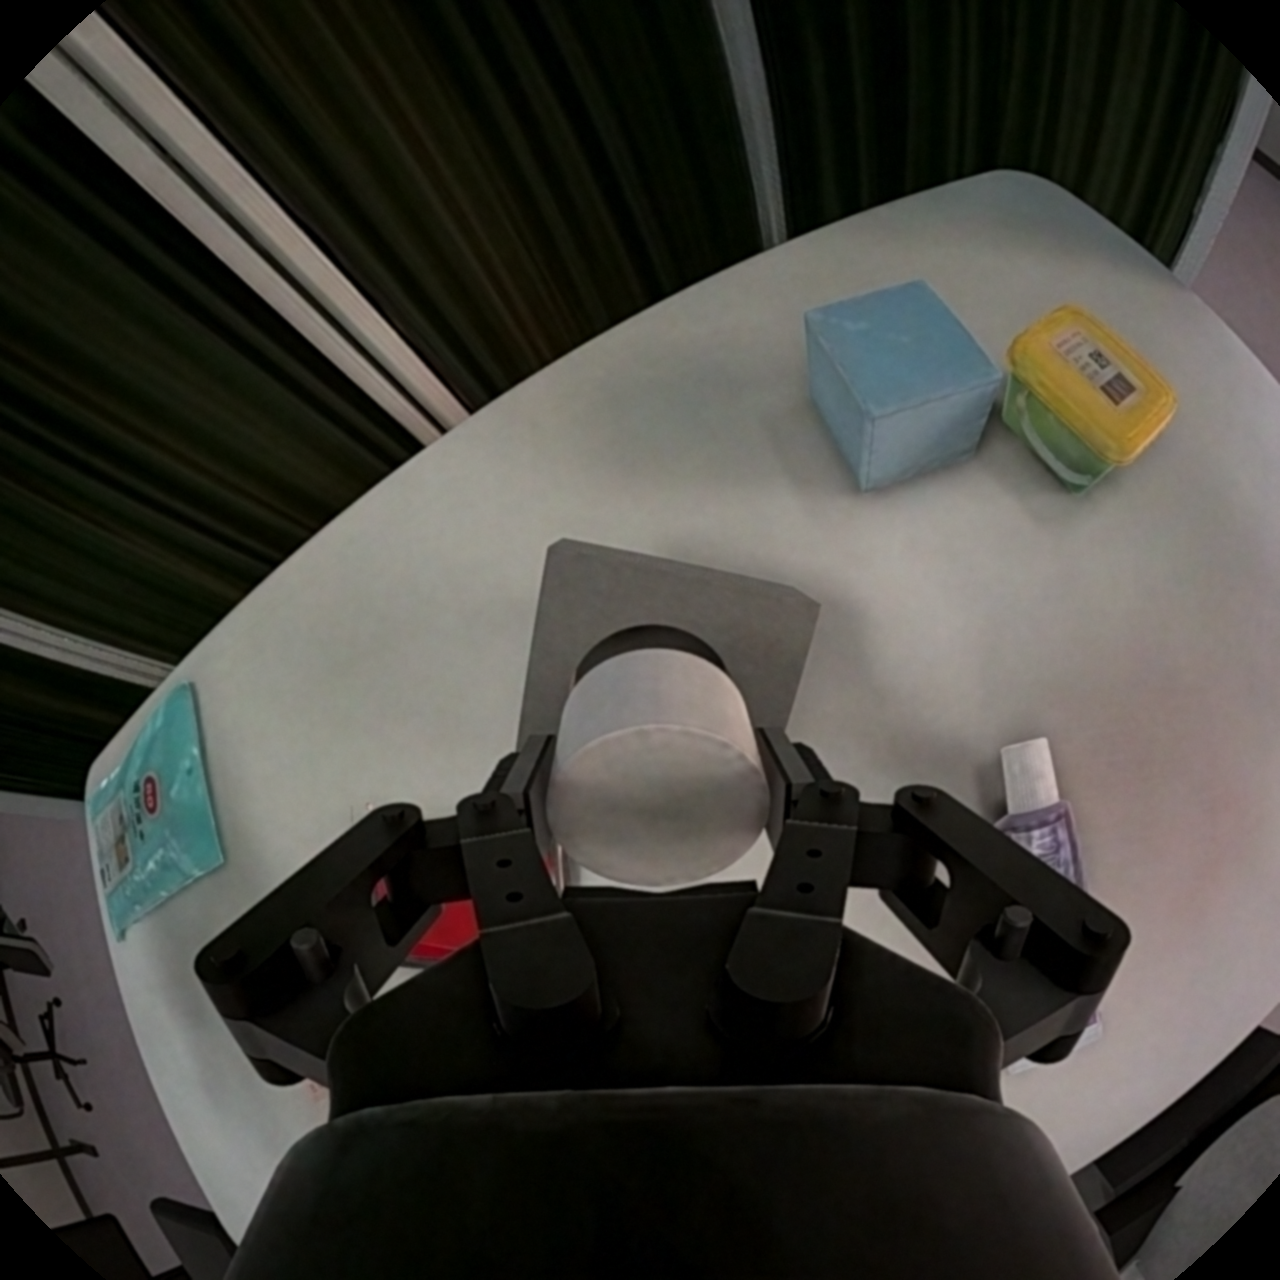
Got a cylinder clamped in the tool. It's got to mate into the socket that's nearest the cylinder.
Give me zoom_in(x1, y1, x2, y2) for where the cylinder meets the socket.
zoom_in(440, 560, 840, 960)
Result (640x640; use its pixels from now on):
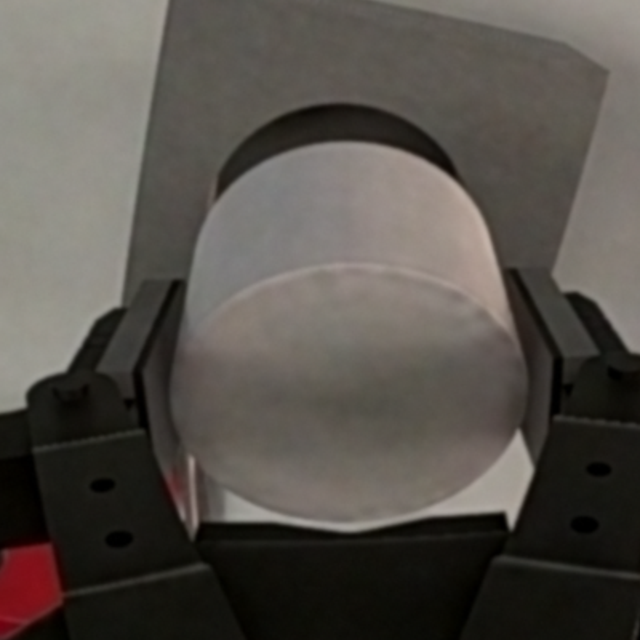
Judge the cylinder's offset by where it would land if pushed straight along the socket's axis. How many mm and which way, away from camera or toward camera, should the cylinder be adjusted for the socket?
6.0 mm away from the camera.
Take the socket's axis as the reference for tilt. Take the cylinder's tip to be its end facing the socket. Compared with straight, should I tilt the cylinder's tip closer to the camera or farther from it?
Farther from the camera.
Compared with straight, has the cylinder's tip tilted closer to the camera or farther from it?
Closer to the camera.
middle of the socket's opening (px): (338, 233)
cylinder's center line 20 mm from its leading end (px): (346, 341)
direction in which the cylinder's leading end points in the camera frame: [0.00, -0.45, 0.90]
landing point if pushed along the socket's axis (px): (339, 207)
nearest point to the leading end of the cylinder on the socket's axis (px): (342, 301)
